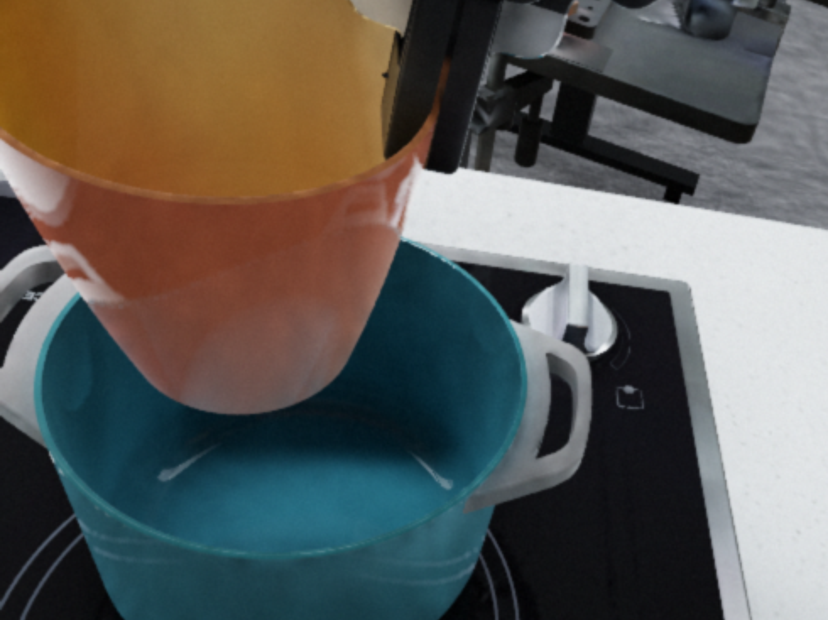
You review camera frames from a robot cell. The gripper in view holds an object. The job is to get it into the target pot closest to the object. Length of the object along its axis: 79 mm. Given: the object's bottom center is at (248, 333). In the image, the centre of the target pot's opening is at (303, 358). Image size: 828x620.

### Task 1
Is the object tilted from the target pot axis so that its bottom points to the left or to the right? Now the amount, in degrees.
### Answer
right, 1°
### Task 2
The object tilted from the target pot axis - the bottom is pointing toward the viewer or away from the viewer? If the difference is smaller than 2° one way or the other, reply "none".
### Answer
away
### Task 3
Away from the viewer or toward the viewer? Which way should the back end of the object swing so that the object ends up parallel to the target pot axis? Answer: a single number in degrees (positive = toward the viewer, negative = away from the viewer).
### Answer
-4
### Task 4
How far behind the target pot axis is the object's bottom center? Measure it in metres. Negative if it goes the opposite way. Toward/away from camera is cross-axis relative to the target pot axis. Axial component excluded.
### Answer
0.0050
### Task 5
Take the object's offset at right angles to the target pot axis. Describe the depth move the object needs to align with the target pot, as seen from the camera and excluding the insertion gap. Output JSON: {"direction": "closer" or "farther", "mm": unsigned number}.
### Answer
{"direction": "closer", "mm": 5.0}
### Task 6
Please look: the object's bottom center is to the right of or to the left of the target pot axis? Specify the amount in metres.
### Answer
left, 0.0126 m
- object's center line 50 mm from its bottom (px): (231, 178)
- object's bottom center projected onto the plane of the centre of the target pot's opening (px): (248, 346)
